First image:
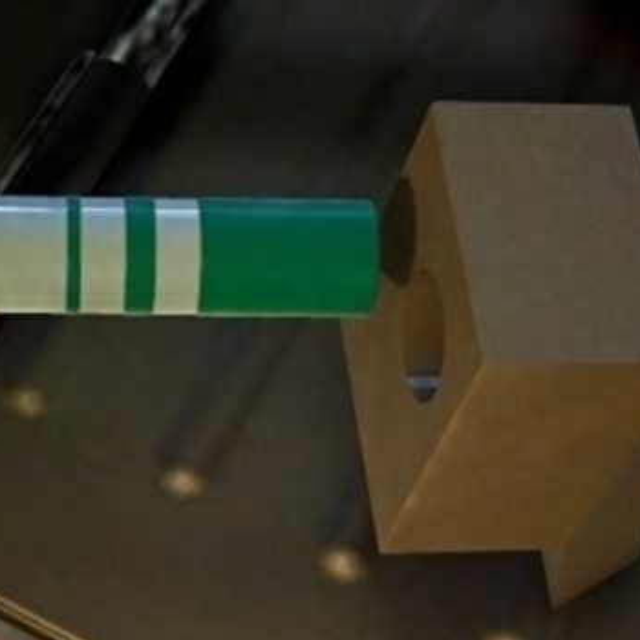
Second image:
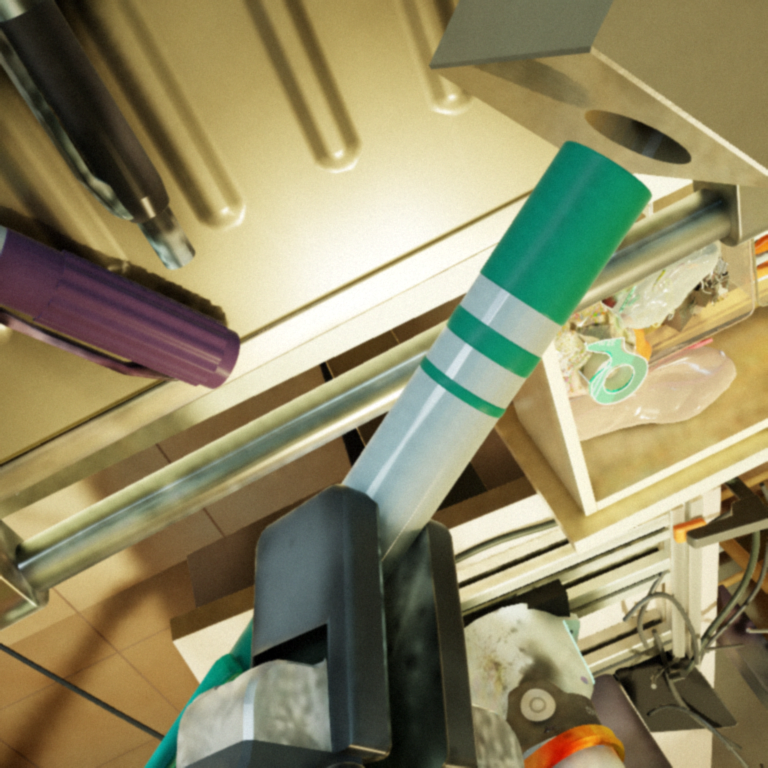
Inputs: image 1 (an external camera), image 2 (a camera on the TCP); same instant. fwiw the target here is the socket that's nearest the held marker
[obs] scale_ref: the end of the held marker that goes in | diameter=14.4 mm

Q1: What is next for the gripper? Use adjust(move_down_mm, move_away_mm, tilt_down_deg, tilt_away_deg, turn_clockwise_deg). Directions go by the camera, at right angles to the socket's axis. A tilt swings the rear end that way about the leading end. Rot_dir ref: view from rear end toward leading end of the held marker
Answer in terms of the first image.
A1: adjust(9.7, 2.7, 0, -8, 0)
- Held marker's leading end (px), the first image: [370, 258]
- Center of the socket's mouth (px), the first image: [423, 336]
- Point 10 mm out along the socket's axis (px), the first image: [347, 336]
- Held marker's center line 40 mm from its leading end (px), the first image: [48, 254]
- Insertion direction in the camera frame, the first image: [0.97, -0.01, 0.25]
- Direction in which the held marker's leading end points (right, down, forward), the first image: [0.99, 0.01, 0.11]
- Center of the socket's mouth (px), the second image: [636, 137]
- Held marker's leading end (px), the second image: [609, 168]
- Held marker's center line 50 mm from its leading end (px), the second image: [415, 456]
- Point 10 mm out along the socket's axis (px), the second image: [606, 199]
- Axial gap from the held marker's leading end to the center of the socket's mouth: 8 mm
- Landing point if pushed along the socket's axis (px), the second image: [635, 116]
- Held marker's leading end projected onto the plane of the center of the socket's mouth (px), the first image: [430, 259]
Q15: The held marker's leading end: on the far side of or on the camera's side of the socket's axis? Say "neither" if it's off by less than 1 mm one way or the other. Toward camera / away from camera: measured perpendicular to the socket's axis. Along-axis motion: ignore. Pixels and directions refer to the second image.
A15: Camera's side
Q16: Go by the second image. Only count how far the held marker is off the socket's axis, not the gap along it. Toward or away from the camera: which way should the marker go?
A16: Away from the camera
